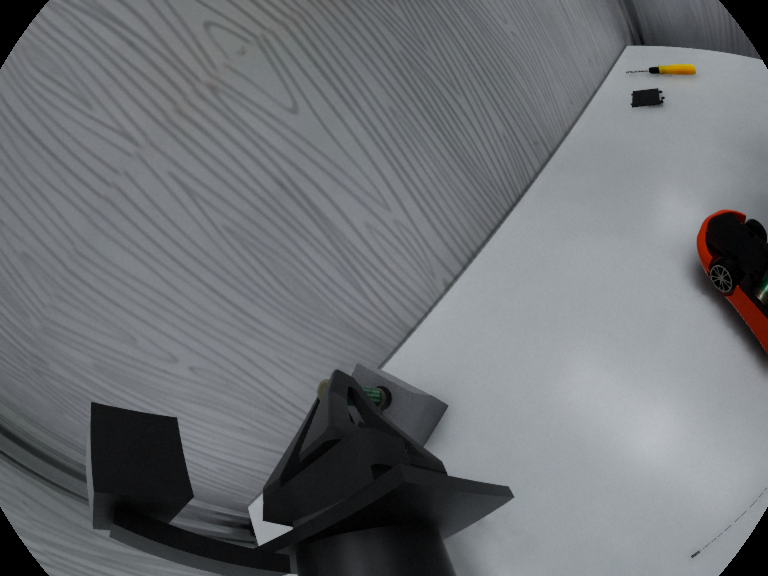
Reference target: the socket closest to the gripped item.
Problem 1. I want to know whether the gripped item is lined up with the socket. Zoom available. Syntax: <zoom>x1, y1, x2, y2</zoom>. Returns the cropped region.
<zoom>330, 360, 430, 460</zoom>
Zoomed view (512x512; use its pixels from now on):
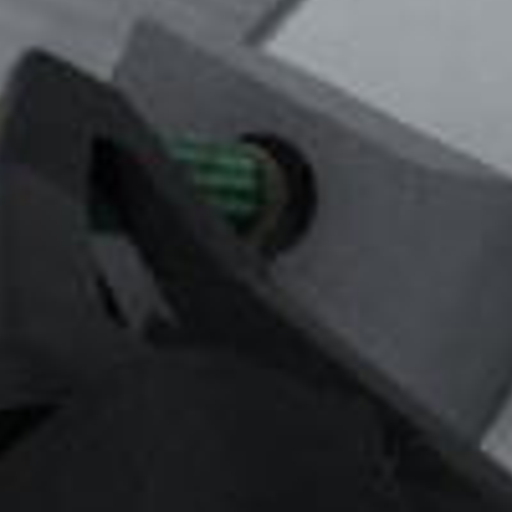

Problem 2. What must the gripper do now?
Swing the gripped item's tail end 11 deg nearer to the camera, pivoting on its leading end. Then slide it straight in.

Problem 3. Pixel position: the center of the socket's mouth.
(256, 197)

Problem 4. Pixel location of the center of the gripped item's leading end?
(245, 196)

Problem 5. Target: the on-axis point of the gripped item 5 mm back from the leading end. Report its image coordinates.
(222, 193)

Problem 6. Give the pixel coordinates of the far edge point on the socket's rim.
(198, 191)

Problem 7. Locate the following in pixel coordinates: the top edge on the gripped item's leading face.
(251, 144)

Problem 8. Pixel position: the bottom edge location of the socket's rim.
(249, 261)

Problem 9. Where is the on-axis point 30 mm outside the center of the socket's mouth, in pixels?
(144, 184)

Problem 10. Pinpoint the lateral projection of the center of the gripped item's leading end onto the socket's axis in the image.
(244, 196)

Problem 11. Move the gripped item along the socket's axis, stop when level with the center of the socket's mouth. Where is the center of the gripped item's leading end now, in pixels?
(257, 198)
